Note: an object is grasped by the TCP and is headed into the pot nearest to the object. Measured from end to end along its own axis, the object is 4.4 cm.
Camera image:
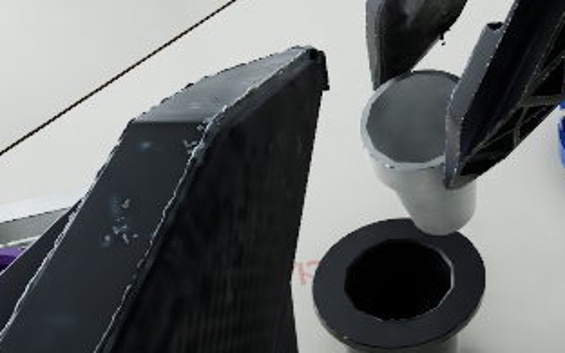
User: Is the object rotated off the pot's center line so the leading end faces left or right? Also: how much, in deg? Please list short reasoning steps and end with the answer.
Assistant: Leading end at (443, 205)
30 mm back along its center line: (427, 147)
If it were straight, that would be at (441, 123)
The difference has a component of 14.8 px left
At about 3.58 px/mm, that's 14.8 / 3.58 = 4.1 mm
Its top leans asin(4.1 / 30) = 8° that way, so its leading end points right
Final answer: Right, 8 deg
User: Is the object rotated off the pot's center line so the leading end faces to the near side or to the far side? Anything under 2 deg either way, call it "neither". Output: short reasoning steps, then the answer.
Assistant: Leading end at (443, 205)
30 mm back along its center line: (427, 147)
If it were straight, that would be at (441, 123)
The difference has a component of 18.7 px to the near side
At about 2.23 px/mm, that's 18.7 / 2.23 = 8.4 mm
Its top leans asin(8.4 / 30) = 16° that way, so its leading end points to the far side
Final answer: Far side
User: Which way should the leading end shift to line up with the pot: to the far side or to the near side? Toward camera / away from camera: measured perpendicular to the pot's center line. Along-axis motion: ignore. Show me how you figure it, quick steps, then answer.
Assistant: Leading end at (443, 205), pot at (399, 277)
Gap along the axis ≈ 13.2 mm
Pushed straight in, it lands at (444, 238)
Its miss has a component of 35.5 px to the far side
Scale that way ≈ 2.47 px/mm
Offset = 35.5 / 2.47 = 14.4 mm
Final answer: Near side
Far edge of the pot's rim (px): (399, 239)
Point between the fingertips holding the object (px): (424, 140)
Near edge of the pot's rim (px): (399, 319)
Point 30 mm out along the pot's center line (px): (395, 196)
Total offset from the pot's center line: 19.7 mm
